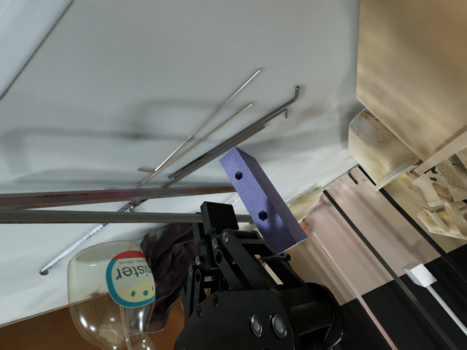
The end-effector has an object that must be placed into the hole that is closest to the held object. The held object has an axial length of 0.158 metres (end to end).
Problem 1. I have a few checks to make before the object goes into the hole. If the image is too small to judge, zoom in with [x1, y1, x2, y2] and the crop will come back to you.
[200, 170, 300, 270]
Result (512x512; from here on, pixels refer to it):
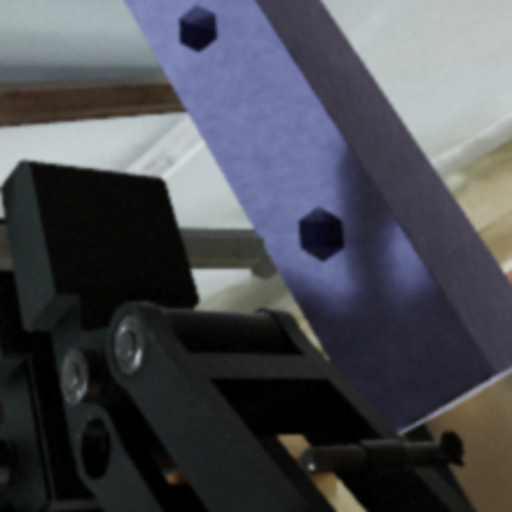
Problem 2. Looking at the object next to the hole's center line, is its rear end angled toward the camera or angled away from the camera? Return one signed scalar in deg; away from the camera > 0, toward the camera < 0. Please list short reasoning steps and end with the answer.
If it were straight, the object would be seen about 25° from end-on
It's seen about 49° from end-on
Its rear end leans 49 - 25 = 24° away from the camera, so its leading end points toward the camera
Answer: 24
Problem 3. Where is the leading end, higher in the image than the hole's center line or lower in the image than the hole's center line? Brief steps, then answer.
Leading end at [255, 248], hole at [321, 234]
Gap along the axis ≈ 25.1 mm
Pushed straight in, it lands at [323, 247]
Its miss has a component of 13.2 px down in the image
Scale that way ≈ 6.58 px/mm
Offset = 13.2 / 6.58 = 2.0 mm
Answer: lower
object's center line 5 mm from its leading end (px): [226, 248]
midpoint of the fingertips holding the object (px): [57, 204]
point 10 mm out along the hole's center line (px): [296, 234]
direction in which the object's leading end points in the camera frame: [0.80, 0.13, 0.58]
